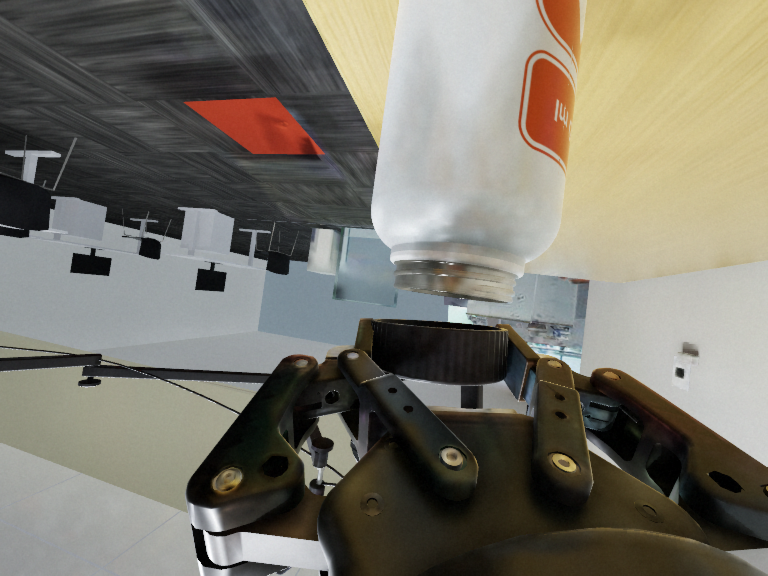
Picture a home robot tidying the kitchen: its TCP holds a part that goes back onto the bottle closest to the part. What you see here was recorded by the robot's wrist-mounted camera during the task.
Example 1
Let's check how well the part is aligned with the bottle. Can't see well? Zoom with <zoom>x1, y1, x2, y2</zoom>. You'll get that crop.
<zoom>320, 240, 550, 470</zoom>
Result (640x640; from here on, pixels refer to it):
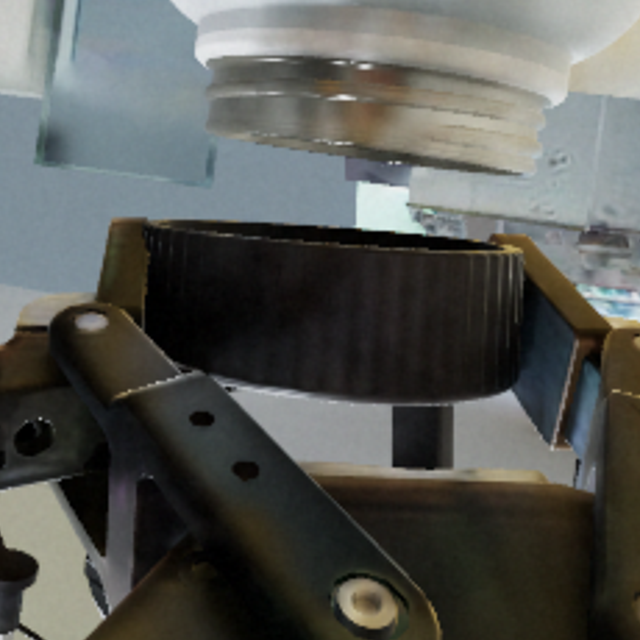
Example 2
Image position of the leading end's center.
[326, 232]
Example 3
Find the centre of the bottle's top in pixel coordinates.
[362, 154]
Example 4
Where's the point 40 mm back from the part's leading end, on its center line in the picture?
[314, 453]
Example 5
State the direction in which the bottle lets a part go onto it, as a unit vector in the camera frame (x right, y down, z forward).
[0.14, -0.99, 0.03]
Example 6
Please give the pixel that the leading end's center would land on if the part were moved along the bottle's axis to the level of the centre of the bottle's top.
[337, 151]
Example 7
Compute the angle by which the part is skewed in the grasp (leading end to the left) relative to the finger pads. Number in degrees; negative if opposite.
-1
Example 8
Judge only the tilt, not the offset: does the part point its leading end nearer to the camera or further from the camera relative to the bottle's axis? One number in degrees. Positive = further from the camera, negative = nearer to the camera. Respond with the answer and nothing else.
1
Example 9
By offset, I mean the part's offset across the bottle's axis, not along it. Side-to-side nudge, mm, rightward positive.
4.5 mm
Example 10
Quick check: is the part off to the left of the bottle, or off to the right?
It's off to the left.
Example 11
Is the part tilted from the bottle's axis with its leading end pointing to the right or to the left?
Left
